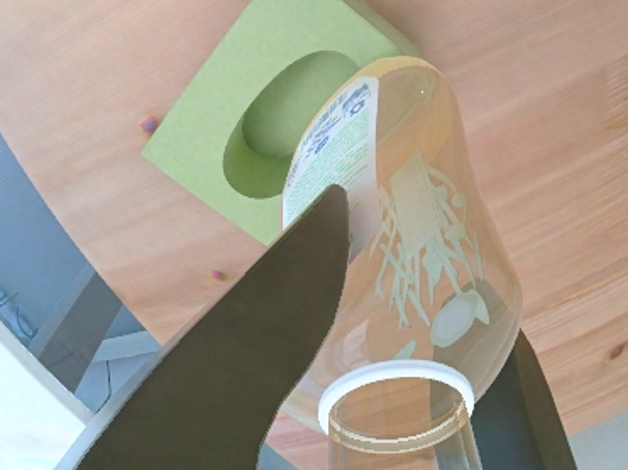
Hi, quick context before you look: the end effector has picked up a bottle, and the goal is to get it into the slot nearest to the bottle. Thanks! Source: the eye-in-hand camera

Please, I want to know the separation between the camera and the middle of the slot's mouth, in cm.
19.9 cm
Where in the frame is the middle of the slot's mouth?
(289, 130)
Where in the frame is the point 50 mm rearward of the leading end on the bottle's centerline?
(370, 190)
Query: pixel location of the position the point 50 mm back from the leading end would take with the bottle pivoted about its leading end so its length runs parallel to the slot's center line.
(363, 197)
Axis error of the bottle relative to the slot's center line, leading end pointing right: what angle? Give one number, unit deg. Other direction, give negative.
-2
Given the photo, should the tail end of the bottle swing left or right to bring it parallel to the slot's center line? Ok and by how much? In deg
left, 2°
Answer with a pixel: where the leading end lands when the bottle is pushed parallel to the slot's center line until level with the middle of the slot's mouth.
(361, 124)
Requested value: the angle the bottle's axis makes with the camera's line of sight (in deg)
21°
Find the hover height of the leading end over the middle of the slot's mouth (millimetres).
5.4 mm
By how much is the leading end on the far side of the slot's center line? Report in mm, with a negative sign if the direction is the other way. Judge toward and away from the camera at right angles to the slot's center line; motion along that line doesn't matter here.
-7.0
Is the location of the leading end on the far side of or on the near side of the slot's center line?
near side
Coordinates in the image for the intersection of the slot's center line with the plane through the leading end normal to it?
(288, 135)
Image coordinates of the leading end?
(361, 130)
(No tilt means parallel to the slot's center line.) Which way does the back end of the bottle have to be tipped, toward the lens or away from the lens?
Away from the lens
